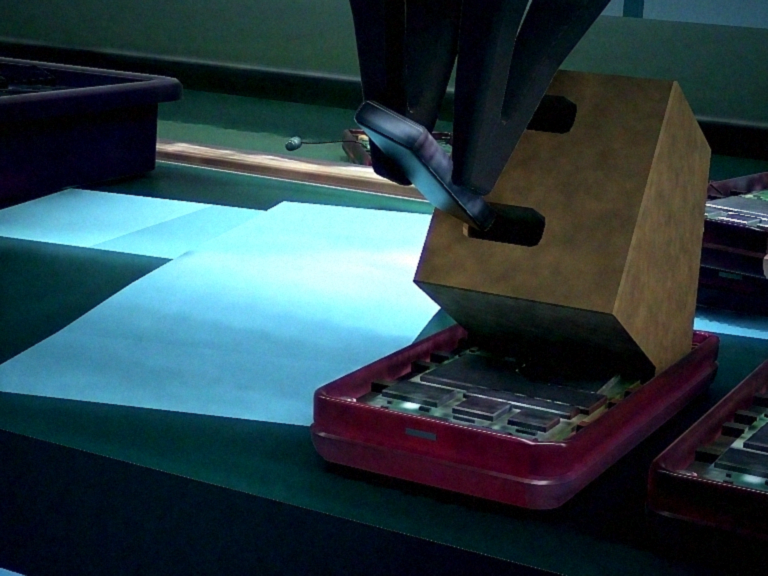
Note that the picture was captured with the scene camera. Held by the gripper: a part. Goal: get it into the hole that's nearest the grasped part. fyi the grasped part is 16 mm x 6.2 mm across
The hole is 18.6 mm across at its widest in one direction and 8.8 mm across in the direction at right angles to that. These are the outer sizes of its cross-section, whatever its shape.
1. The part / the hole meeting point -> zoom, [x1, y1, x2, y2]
[340, 10, 610, 280]
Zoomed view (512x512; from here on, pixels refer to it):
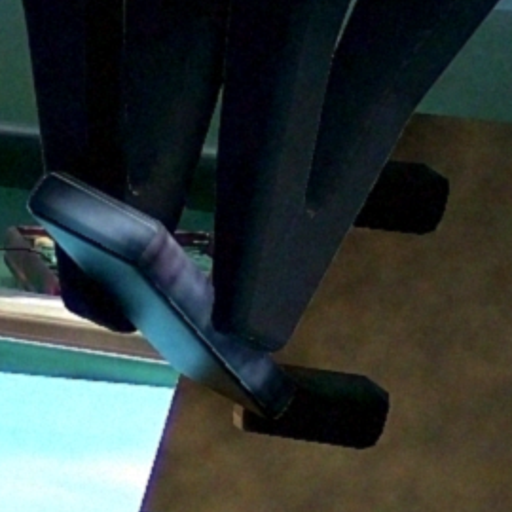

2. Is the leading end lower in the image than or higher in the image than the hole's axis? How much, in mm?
2.8 mm higher

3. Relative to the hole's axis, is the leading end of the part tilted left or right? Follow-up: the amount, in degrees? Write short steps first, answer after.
Leading end at (236, 378)
30 mm back along its center line: (145, 275)
If it were straight, that would be at (141, 272)
The difference has a component of 3.8 px right
At about 9.0 px/mm, that's 3.8 / 9.0 = 0.4 mm
Its tail end leans asin(0.4 / 30) = 1° that way, so its leading end points left
=> 1 degree left

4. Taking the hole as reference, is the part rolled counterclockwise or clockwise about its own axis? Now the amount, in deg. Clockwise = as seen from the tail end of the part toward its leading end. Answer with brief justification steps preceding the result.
Across its leading end, its midline runs from (224, 398) to (249, 359)
Matched to the hole, that would run from (230, 400) to (243, 356)
So it's rolled about 18° clockwise
=> 18 degrees clockwise

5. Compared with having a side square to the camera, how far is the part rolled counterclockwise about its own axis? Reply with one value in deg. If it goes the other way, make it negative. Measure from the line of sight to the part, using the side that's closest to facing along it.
18

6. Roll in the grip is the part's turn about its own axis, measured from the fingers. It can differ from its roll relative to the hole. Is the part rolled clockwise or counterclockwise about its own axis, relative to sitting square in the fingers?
Clockwise

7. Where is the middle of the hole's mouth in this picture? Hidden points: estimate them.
(311, 404)

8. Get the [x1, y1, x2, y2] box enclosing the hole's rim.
[233, 363, 389, 448]

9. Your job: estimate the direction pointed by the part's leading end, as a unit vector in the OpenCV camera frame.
[0.37, 0.32, 0.87]

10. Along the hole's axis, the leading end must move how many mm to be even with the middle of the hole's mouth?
4.1 mm

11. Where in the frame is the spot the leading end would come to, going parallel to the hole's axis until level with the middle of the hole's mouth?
(248, 392)
